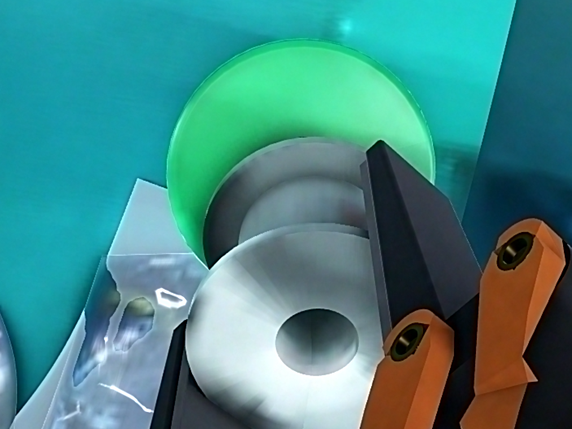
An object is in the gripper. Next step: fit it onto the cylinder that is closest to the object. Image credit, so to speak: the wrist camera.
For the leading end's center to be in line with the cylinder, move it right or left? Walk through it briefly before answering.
Leading end at (314, 235), cylinder at (304, 175)
Gap along the axis ≈ 15.3 mm
Pushed straight on, it lands at (307, 221)
Its miss has a component of 2.6 px right
Scale that way ≈ 4.13 px/mm
Offset = 2.6 / 4.13 = 0.6 mm
Final answer: Left
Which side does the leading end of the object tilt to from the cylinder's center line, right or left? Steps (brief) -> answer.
Leading end at (314, 235)
30 mm back along its center line: (316, 313)
If it were straight, that would be at (331, 268)
The difference has a component of 14.2 px left
At about 5.01 px/mm, that's 14.2 / 5.01 = 2.8 mm
Its rear end leans asin(2.8 / 30) = 5° that way, so its leading end points right
Final answer: Right
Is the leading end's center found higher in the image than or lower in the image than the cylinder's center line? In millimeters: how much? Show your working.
Leading end at (314, 235), cylinder at (304, 175)
Gap along the axis ≈ 15.3 mm
Pushed straight on, it lands at (307, 221)
Its miss has a component of 46.6 px toward the bottom of the picture
Scale that way ≈ 4.06 px/mm
Offset = 46.6 / 4.06 = 11.5 mm
Final answer: 11.5 mm lower
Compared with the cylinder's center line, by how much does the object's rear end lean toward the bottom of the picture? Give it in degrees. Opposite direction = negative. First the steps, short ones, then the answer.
Leading end at (314, 235)
30 mm back along its center line: (316, 313)
If it were straight, that would be at (331, 268)
The difference has a component of 46.2 px toward the bottom of the picture
At about 4.87 px/mm, that's 46.2 / 4.87 = 9.5 mm
Its rear end leans asin(9.5 / 30) = 18° that way, so its leading end points toward the top of the picture
Final answer: 18
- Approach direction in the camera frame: [-0.19, -0.15, 0.97]
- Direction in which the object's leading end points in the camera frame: [-0.08, -0.45, 0.89]
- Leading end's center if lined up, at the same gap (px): (311, 185)
